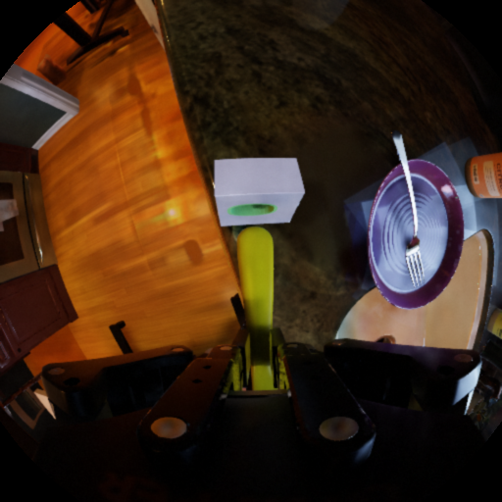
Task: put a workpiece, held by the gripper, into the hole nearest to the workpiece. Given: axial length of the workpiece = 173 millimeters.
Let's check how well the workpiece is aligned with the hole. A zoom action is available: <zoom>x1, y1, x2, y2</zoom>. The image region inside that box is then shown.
<zoom>180, 160, 370, 350</zoom>
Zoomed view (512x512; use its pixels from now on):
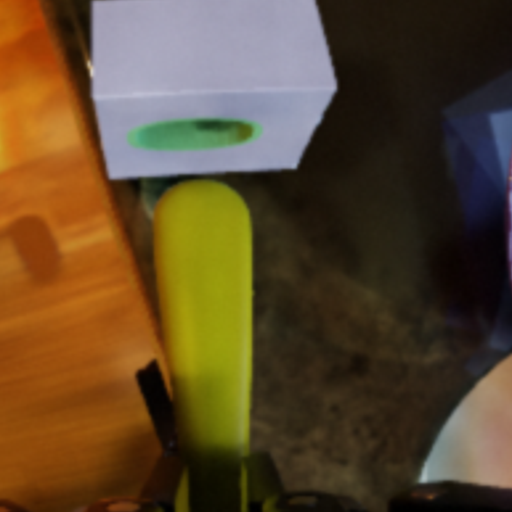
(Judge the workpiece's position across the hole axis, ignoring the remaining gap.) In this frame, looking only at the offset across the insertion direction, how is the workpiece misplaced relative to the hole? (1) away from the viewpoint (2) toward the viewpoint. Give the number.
1
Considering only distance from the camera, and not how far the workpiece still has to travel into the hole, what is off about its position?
It is too far from the camera
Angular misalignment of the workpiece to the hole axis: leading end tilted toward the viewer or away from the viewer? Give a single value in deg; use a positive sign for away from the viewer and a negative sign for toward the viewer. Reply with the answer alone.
0
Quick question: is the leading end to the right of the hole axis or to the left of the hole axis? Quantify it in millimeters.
Left, 0.2 mm
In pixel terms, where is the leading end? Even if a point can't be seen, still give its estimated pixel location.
(199, 180)
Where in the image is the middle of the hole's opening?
(195, 134)
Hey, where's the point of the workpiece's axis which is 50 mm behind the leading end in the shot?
(209, 390)
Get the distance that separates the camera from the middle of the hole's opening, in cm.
13.9 cm
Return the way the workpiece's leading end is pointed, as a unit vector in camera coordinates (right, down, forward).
[-0.04, -0.96, 0.29]
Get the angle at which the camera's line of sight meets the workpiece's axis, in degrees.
67°
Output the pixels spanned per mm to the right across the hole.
4.1
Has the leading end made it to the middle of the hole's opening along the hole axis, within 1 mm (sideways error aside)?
No
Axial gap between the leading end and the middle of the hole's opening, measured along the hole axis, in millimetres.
10.9 mm
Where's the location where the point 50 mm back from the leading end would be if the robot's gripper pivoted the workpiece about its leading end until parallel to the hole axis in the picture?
(219, 389)
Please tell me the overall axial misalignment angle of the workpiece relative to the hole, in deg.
3°
